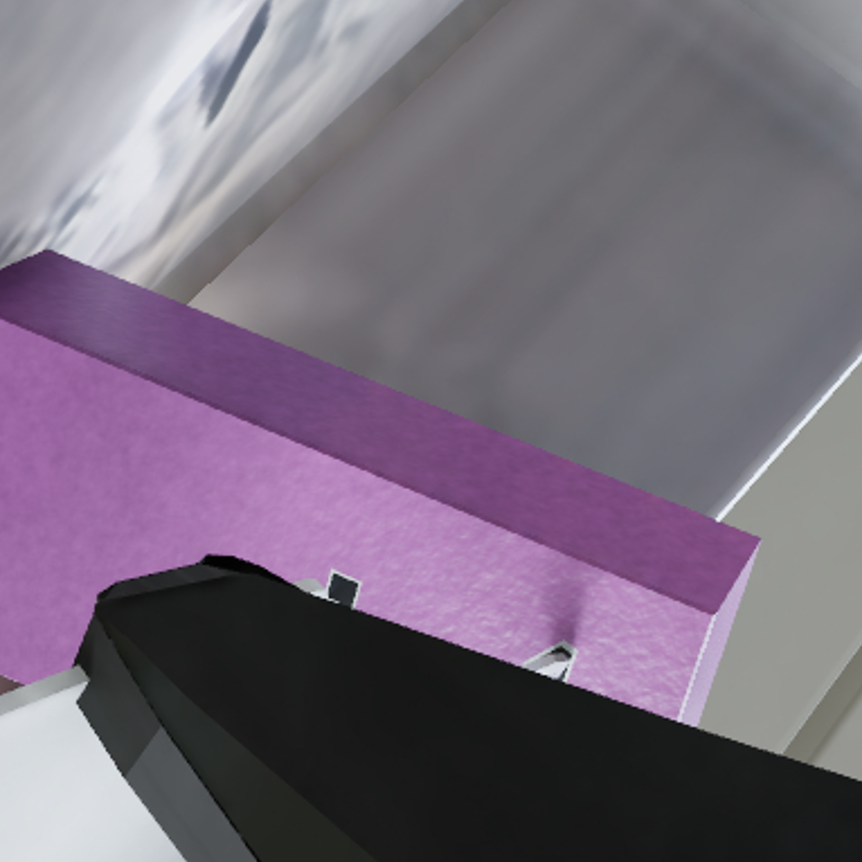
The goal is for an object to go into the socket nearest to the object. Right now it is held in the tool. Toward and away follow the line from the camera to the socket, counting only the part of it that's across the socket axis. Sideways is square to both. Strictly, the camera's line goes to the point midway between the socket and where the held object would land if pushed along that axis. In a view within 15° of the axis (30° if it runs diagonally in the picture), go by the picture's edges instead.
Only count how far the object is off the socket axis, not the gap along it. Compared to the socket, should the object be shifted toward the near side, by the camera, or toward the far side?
Toward the far side, 2 mm.
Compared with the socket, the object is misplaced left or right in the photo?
Right
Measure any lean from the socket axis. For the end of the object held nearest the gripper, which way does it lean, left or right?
left
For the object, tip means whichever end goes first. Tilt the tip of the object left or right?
Left
